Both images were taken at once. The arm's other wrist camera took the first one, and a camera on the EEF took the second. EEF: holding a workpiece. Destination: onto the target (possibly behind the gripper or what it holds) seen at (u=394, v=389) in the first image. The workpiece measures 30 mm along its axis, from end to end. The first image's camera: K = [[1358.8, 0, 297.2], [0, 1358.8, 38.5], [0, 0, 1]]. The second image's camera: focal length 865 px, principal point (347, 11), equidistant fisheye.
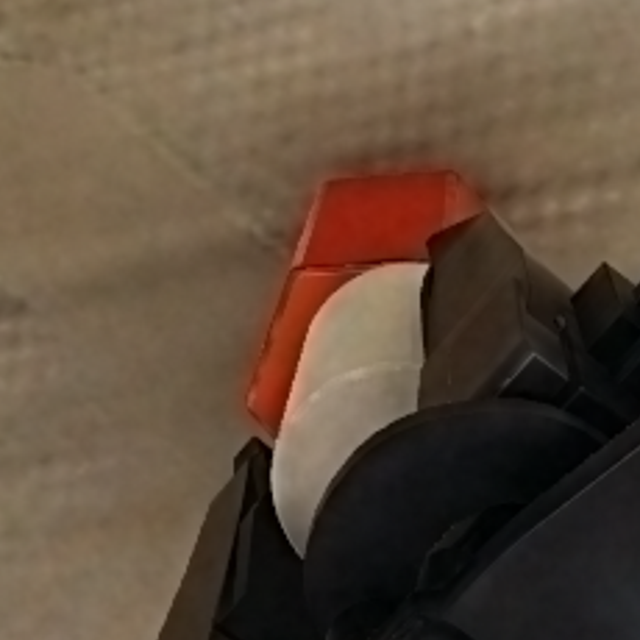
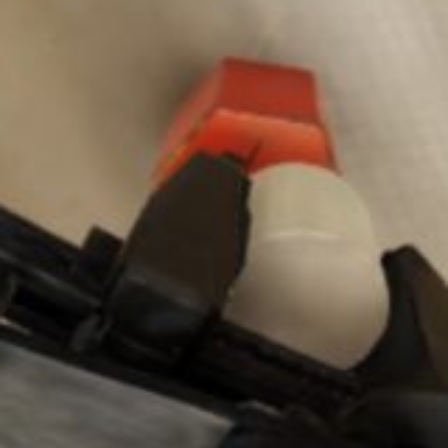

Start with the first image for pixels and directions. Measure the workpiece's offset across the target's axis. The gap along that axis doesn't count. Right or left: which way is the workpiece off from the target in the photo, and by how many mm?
Right, 2.5 mm
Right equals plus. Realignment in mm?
-2.5 mm
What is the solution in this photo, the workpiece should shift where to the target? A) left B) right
A
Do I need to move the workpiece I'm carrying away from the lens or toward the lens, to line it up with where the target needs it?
I need to move it away from the lens.
